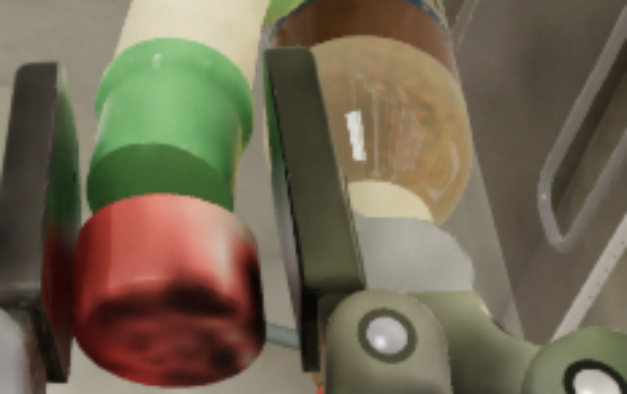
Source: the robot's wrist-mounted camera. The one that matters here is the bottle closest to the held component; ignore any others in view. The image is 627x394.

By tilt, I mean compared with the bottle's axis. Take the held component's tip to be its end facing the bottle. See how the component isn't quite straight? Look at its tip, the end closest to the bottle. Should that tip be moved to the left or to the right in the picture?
Right

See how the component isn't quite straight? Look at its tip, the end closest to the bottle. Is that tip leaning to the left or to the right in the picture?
Left

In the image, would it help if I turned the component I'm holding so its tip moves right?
Yes

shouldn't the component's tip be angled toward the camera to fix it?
no

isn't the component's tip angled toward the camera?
yes

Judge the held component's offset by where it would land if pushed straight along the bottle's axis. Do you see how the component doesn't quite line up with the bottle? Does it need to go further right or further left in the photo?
It needs to go further left.

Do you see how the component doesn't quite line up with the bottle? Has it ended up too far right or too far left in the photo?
It's ended up too far right.

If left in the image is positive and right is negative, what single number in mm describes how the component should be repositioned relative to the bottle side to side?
+2.2 mm
